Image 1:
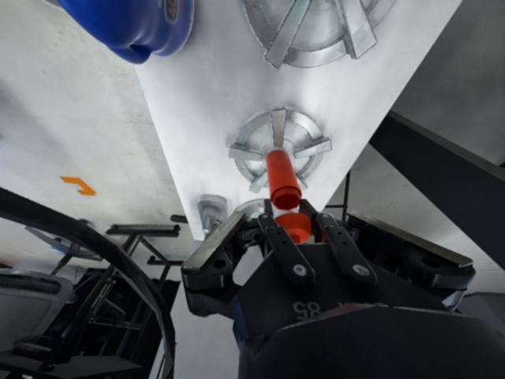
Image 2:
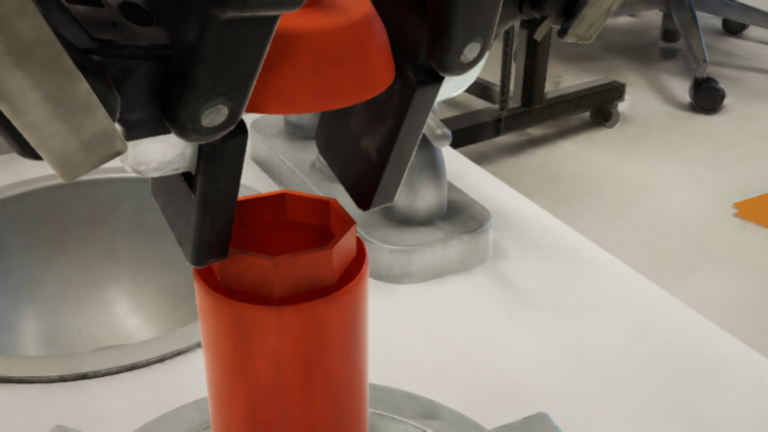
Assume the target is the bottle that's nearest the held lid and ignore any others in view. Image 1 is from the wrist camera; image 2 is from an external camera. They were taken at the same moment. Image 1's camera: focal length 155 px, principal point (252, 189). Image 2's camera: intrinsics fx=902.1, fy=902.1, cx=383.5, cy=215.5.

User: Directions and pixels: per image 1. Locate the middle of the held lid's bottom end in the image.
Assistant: (290, 224)
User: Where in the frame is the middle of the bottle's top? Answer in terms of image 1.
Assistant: (286, 202)
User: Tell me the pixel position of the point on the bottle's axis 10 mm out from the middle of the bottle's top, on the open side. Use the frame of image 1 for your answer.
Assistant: (288, 210)
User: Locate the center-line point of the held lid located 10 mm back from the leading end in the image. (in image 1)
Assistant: (291, 234)
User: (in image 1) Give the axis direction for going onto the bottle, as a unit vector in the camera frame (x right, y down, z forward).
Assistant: [0.04, -0.70, 0.71]
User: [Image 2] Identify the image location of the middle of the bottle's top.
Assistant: (279, 222)
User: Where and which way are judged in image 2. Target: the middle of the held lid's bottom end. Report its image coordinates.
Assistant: (294, 77)
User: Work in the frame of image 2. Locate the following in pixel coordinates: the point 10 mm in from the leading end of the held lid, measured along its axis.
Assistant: (290, 20)
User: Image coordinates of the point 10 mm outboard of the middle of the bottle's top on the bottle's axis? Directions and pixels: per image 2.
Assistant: (276, 175)
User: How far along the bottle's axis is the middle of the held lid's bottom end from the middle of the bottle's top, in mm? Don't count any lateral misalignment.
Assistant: 30.5 mm
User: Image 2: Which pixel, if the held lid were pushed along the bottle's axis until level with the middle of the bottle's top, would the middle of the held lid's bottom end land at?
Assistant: (299, 231)
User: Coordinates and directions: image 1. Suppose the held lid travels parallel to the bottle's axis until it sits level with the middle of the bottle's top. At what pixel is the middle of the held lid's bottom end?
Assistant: (286, 199)
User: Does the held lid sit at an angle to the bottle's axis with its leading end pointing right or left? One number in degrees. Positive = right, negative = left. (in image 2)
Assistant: 1
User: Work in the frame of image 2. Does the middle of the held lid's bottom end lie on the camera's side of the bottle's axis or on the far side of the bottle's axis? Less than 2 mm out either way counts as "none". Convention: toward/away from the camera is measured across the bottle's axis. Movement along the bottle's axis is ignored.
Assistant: camera's side
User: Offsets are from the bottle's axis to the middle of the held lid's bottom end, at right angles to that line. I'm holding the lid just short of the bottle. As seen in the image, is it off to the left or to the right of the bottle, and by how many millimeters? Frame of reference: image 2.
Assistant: To the right, 3.8 mm
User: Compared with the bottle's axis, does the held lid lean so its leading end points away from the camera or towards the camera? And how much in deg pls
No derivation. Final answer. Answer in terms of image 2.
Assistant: away, 1°
